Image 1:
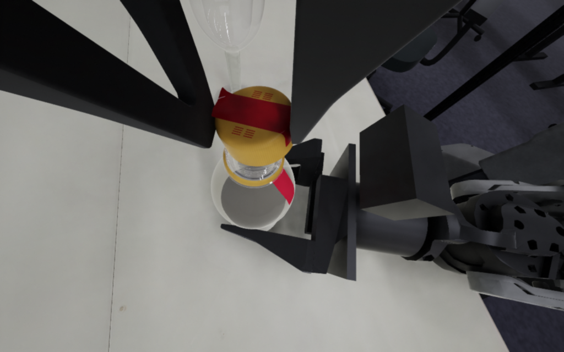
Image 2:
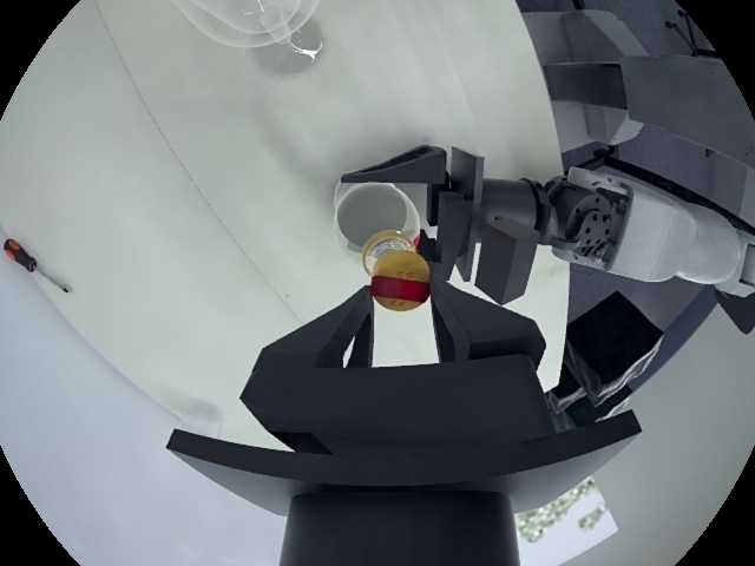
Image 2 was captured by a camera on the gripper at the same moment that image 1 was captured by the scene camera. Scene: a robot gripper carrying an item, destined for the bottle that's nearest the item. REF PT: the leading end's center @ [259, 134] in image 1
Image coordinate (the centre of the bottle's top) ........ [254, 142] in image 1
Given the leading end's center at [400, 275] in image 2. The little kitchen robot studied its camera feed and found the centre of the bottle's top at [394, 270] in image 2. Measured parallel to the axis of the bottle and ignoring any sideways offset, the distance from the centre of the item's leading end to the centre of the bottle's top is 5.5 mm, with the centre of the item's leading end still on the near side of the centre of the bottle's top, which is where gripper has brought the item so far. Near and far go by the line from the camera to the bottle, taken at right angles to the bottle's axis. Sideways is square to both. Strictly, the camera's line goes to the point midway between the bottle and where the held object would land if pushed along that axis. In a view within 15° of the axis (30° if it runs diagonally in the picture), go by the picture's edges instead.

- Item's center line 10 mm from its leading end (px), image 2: [401, 286]
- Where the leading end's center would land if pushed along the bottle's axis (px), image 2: [398, 269]
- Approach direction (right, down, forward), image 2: [-0.16, -0.54, 0.83]
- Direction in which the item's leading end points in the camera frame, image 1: [0.07, 0.40, 0.91]

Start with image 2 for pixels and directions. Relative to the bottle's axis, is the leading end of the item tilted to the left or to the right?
Right

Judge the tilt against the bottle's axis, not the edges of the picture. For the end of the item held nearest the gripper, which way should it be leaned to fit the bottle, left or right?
right
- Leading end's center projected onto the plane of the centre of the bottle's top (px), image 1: [259, 142]
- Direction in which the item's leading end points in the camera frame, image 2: [0.06, -0.56, 0.82]
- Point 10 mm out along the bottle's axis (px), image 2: [398, 280]

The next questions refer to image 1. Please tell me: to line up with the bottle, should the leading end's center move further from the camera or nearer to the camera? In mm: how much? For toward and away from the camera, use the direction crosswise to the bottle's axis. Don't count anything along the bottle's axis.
0 mm
